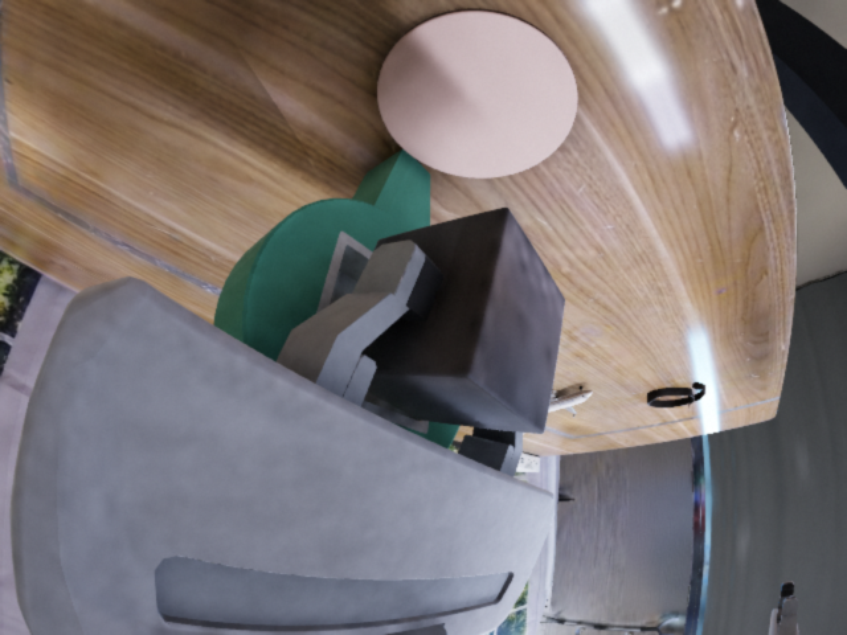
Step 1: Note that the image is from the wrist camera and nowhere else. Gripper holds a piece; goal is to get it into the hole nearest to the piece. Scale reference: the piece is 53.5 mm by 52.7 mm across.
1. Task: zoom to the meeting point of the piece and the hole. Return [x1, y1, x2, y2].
[220, 120, 600, 500]
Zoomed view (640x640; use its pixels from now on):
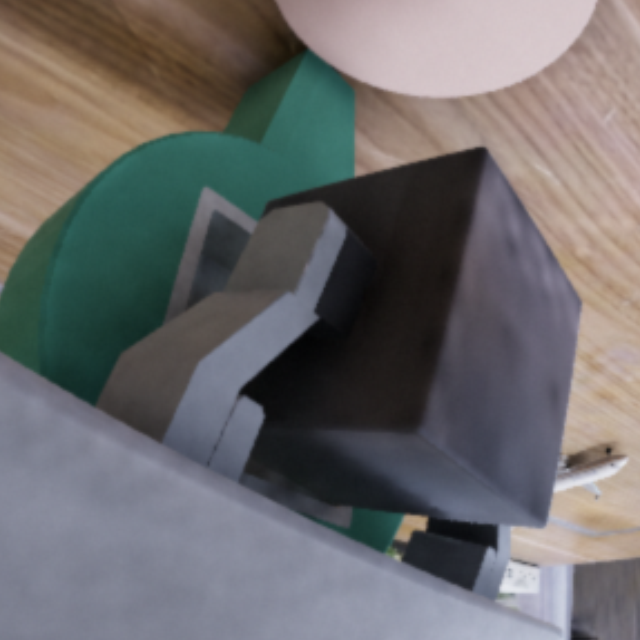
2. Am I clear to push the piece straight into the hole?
Not yet. Tilt the piece's back end 9.9° up in the image, pivoting on its leading end. Roll it 4.0° counterclockwise, as seen from its back end. Then slide it straight in.
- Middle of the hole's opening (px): (277, 363)
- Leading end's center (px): (301, 359)
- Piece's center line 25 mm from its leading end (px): (390, 355)
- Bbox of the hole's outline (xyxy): [154, 207, 364, 508]
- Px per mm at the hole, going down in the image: 4.2
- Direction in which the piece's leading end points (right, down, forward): [-0.77, 0.06, 0.64]
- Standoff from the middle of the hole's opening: 8.3 mm
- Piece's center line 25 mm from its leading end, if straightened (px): (387, 334)
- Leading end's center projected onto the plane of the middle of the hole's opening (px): (277, 366)
